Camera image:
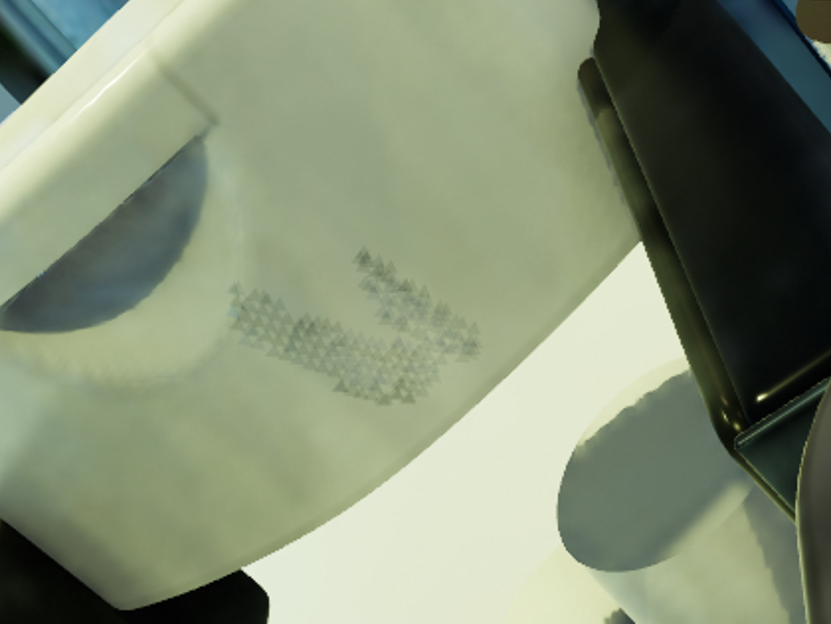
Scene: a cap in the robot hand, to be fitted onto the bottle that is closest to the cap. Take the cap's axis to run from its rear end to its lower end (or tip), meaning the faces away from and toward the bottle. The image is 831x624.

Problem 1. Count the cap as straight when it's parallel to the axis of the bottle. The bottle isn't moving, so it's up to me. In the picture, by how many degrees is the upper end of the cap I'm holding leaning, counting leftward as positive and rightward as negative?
3°

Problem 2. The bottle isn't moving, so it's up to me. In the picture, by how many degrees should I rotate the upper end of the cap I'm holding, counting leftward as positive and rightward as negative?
-3°

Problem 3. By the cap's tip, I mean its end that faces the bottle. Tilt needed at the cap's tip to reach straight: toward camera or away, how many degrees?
Toward, 4°

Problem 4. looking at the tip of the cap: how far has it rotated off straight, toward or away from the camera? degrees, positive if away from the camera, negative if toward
+4°

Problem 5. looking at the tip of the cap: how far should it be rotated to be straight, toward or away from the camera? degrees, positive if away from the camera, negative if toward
-4°

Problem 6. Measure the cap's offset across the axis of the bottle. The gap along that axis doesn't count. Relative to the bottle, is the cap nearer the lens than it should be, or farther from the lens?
Nearer

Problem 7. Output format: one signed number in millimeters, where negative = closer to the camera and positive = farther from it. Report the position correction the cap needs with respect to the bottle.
2.9

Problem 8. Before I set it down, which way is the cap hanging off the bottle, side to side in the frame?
Left
